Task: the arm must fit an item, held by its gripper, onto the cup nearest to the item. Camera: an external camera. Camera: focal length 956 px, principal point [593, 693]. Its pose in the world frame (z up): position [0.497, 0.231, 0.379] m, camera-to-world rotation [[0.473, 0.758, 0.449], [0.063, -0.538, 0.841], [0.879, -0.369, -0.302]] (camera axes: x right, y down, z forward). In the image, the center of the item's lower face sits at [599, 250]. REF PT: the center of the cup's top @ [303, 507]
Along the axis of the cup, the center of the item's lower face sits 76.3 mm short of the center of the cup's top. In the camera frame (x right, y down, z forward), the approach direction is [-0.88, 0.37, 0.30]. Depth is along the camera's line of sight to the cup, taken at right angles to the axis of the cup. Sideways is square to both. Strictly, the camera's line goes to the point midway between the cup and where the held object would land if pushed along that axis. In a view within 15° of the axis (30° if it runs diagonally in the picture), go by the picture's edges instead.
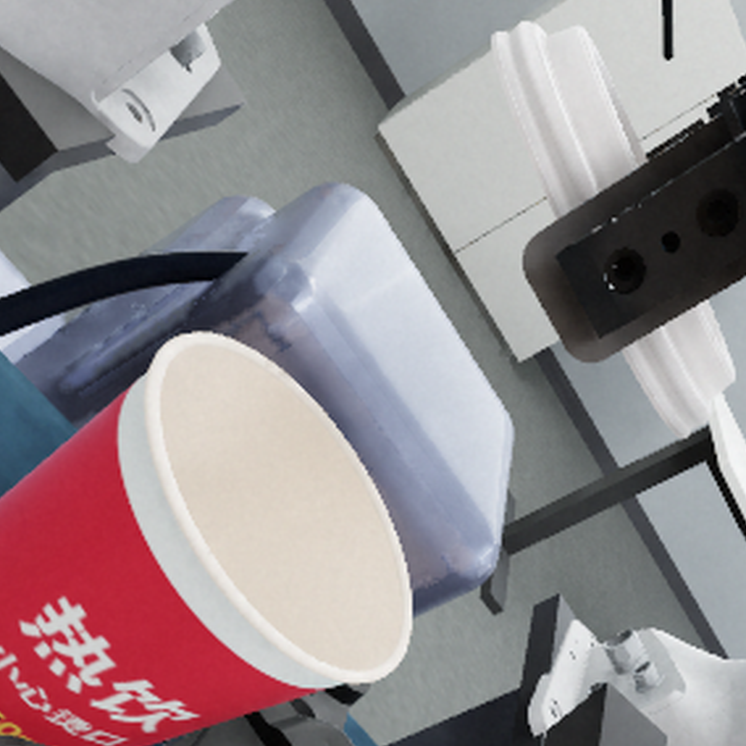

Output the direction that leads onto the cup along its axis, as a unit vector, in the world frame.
[0.00, 0.00, -1.00]
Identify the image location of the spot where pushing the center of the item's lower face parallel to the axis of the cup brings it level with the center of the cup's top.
[305, 420]
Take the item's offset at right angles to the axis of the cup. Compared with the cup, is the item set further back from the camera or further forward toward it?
Further back
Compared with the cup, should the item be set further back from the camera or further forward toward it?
Further forward
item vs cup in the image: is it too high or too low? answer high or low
high
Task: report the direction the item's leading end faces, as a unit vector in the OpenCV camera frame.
[-0.88, 0.37, 0.29]
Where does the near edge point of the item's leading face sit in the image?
[572, 255]
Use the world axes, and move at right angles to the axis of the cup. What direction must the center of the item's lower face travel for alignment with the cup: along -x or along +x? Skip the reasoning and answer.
+x
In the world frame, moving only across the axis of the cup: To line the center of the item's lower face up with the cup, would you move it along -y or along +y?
-y
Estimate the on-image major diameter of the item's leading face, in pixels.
446
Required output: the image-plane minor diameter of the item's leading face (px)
44
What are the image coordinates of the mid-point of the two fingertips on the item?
[554, 285]
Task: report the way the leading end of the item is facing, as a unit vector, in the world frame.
[-0.01, -0.01, -1.00]
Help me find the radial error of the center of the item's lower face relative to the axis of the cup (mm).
28.2
